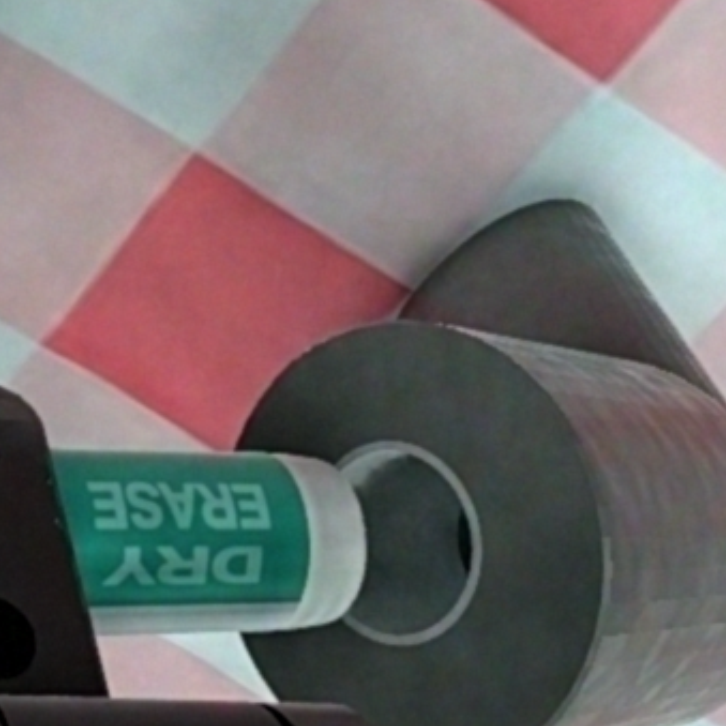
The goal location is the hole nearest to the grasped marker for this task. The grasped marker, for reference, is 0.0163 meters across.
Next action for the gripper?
Swing the grasped marker's back end 21.7° towards the camera, pivoting on its leading end. Move the grasped marker 0.46 cm towards the camera. Then guide it straight in.
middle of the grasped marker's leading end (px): (325, 540)
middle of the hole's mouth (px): (391, 541)
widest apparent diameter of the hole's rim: 186 px
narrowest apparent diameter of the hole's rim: 154 px
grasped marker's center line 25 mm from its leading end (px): (90, 540)
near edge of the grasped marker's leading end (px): (372, 539)
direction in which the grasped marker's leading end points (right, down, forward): [0.92, 0.10, 0.39]
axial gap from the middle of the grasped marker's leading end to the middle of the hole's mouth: 0.44 cm
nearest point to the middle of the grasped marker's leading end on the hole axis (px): (365, 541)
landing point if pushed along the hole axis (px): (350, 539)
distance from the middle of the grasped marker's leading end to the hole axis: 0.46 cm
